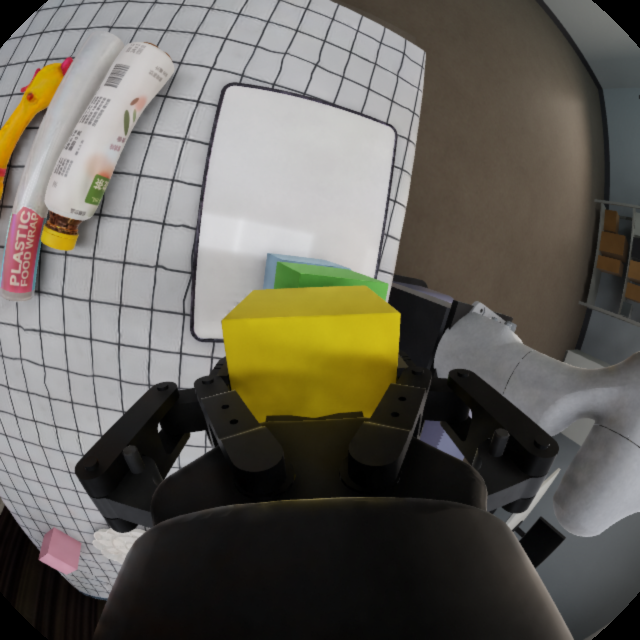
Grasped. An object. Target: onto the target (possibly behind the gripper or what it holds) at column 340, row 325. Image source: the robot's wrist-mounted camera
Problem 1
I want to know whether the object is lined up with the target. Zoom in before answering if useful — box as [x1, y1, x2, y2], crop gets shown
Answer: [100, 180, 420, 500]
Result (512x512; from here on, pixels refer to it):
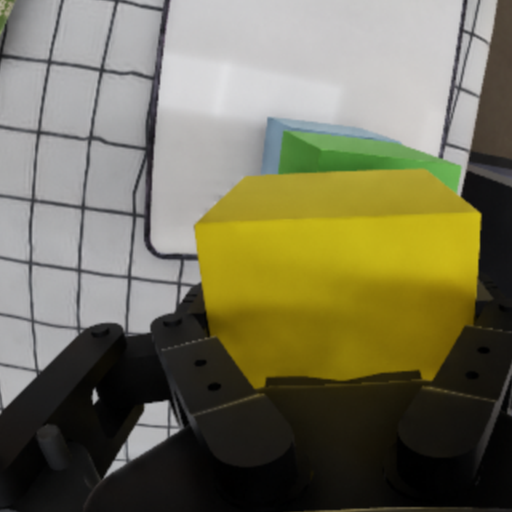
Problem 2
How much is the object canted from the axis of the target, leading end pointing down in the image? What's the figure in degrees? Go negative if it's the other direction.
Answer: +3
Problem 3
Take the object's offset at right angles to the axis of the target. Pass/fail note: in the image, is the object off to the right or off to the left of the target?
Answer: Off to the left
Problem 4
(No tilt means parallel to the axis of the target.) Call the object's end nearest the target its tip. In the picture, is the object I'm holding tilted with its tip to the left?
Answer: No
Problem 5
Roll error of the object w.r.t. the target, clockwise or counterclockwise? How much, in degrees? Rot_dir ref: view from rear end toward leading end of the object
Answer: Counterclockwise, 10 degrees
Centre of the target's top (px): (384, 233)
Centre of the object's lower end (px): (338, 258)
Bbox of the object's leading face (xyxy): [244, 168, 426, 337]
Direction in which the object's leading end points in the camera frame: [-0.04, -0.27, 0.96]
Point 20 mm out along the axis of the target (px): (404, 248)
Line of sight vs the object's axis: 20 degrees
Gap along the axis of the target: 17.3 mm
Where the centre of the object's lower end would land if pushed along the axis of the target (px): (325, 243)
